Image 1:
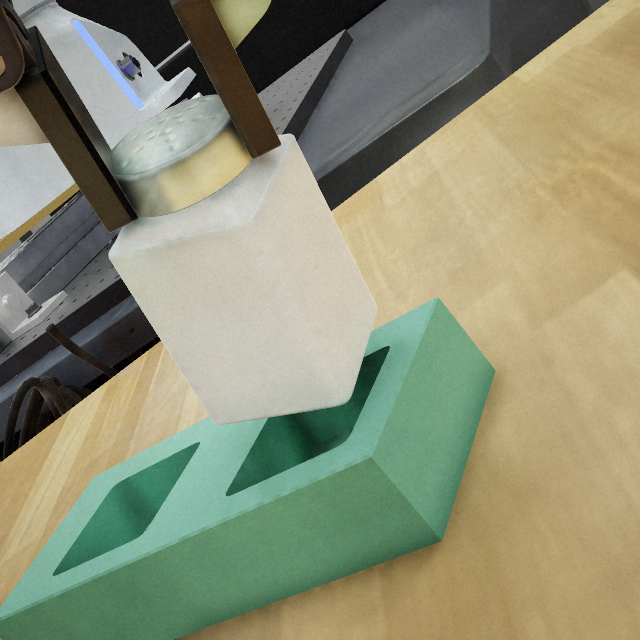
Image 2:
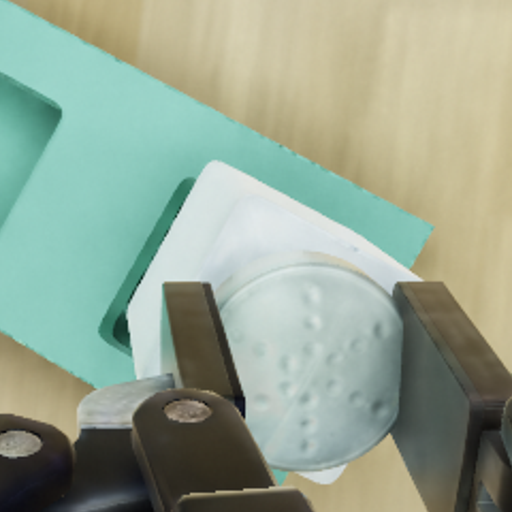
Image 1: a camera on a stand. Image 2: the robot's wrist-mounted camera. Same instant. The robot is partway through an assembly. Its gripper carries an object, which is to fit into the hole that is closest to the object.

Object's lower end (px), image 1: (299, 367)
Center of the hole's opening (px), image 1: (308, 419)
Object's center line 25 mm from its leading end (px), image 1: (253, 285)
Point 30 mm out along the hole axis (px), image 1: (227, 324)
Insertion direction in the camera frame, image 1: [0.61, 0.74, 0.27]
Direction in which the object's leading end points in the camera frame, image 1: [0.40, 0.76, 0.52]
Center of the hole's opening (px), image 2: (220, 300)
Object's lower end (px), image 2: (245, 278)
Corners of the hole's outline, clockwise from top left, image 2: (185, 172), (355, 264), (256, 431), (93, 335)
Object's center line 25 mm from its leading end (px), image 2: (264, 307)
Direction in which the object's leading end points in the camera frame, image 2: [0.01, -0.25, 0.97]
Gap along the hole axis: 10.4 mm
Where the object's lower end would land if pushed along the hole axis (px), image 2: (249, 282)
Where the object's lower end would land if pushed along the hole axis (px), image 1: (326, 399)

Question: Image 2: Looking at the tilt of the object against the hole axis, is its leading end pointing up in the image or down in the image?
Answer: Up

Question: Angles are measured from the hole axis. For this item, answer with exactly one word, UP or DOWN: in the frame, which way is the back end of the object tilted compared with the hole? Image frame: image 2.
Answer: DOWN

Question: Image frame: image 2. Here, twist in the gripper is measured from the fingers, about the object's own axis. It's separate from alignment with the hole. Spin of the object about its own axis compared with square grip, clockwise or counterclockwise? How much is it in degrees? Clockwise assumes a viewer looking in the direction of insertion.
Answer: 28° clockwise

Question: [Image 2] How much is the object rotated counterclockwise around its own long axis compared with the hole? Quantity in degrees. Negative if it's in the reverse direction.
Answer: 1

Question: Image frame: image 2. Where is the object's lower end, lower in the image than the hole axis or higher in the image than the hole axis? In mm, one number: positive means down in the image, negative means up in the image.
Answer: -3.7

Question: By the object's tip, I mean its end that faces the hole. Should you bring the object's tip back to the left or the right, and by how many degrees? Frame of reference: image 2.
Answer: The right, 11°

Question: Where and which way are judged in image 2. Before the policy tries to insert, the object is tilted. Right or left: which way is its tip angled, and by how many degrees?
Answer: Left, 11 degrees
